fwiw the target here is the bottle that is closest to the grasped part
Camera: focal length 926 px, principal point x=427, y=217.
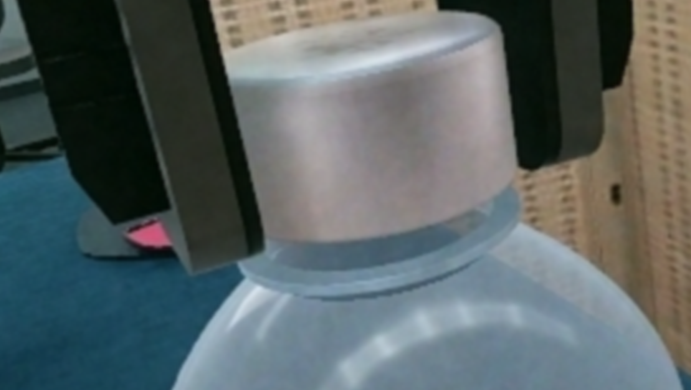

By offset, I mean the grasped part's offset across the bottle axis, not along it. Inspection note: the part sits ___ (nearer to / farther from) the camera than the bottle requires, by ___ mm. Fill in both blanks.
Nearer to, 2 mm
